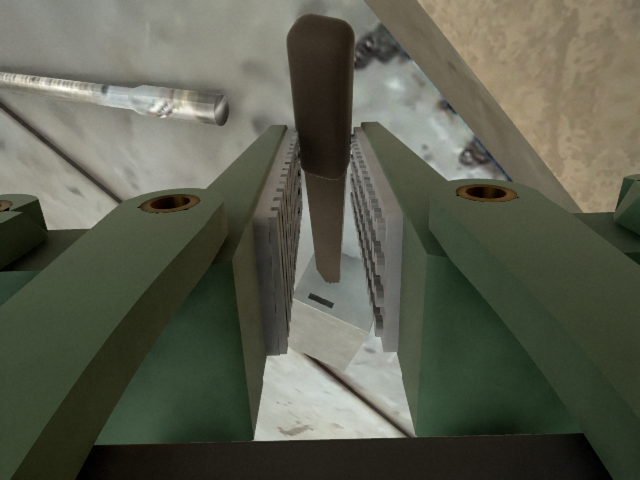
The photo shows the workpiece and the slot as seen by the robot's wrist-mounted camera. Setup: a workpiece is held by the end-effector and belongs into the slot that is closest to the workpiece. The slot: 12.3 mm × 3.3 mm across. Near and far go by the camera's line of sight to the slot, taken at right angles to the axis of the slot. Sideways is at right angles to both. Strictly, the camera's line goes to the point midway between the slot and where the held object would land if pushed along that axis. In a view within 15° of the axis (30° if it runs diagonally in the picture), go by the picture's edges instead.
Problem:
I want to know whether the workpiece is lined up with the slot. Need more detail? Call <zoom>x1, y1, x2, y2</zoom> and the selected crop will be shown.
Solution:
<zoom>250, 220, 390, 360</zoom>
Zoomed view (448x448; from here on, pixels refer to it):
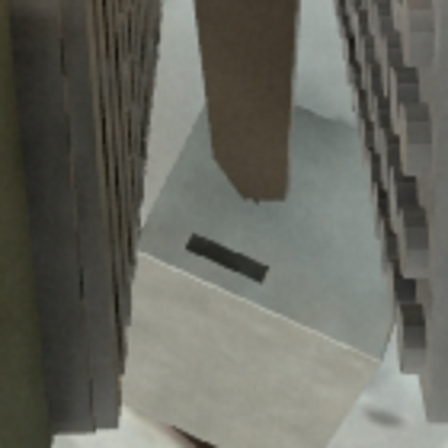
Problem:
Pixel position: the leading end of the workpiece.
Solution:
(251, 197)
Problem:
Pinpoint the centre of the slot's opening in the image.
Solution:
(226, 257)
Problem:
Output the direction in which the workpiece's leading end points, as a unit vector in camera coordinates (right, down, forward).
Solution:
[0.03, 0.51, 0.86]
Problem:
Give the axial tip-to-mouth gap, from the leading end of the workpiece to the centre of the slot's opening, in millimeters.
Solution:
16.2 mm
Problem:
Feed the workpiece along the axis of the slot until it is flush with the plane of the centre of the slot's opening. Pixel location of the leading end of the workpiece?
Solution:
(222, 260)
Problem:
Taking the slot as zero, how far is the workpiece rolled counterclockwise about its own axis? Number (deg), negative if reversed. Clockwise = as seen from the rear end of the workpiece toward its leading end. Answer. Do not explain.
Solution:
+1
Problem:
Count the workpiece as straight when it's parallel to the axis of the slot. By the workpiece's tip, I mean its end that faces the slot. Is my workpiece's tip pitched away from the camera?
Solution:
Yes.
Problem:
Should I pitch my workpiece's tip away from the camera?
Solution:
No.
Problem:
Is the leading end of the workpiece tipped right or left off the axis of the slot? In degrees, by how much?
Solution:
Right, 11°
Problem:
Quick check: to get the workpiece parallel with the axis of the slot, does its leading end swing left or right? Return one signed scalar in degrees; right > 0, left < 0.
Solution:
-11
